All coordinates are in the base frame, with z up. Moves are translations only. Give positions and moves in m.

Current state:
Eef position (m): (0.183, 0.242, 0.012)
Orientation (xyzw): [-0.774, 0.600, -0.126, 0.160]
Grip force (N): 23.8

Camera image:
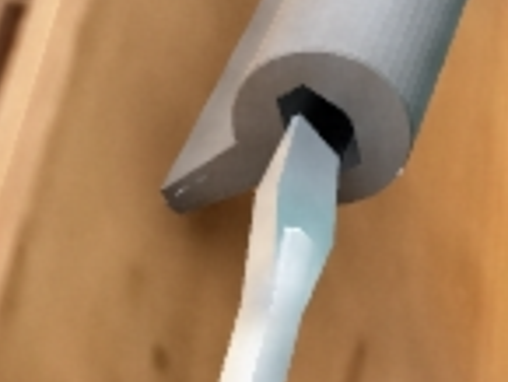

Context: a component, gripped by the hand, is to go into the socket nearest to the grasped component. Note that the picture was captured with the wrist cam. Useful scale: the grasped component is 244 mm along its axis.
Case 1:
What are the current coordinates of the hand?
(0.183, 0.242, 0.012)
